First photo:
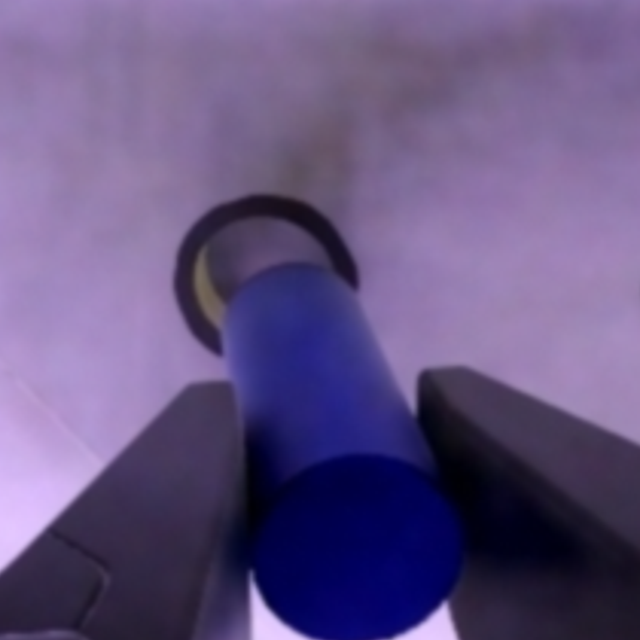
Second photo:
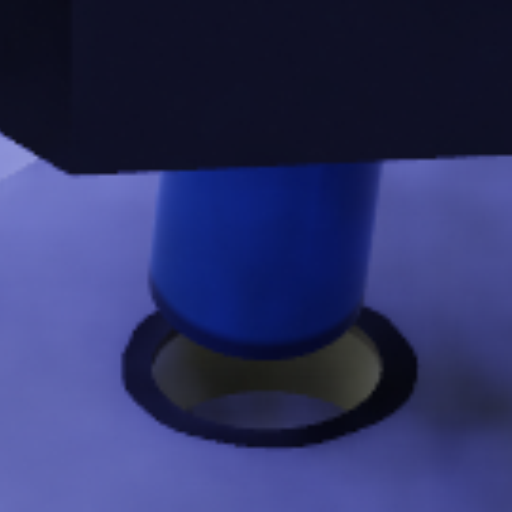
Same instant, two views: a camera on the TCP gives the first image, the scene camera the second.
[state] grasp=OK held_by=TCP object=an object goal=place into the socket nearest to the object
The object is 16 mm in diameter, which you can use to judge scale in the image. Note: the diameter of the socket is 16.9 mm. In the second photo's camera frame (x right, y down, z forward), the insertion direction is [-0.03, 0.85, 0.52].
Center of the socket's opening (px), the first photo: (264, 285)
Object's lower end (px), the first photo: (293, 330)
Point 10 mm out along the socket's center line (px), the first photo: (252, 318)
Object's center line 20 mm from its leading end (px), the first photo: (313, 399)
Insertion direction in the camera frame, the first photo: [0.17, -0.37, 0.91]
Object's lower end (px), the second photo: (256, 287)
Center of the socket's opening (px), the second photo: (266, 365)
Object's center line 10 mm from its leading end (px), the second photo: (268, 190)
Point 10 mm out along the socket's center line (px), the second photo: (267, 252)
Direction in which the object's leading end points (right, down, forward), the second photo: [-0.12, 0.72, 0.68]
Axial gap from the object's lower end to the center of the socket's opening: 10 mm
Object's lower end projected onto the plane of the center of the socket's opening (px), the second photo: (255, 400)
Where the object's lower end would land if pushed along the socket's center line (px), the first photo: (303, 296)
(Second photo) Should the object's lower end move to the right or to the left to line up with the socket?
Right
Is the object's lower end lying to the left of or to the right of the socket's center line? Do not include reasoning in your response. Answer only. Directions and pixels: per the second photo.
Left
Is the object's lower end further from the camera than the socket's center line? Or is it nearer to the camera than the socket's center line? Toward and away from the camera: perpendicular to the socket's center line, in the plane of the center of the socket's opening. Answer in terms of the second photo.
Nearer
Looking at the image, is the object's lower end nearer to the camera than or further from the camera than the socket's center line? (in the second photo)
Nearer
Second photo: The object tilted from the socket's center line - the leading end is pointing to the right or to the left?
Left
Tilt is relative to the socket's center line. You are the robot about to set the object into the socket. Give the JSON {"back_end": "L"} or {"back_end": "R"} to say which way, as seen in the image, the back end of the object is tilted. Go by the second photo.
{"back_end": "R"}
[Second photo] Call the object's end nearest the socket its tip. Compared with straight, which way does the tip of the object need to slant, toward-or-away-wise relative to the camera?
Toward the camera
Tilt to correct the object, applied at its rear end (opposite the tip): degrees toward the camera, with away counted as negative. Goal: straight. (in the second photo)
-12°
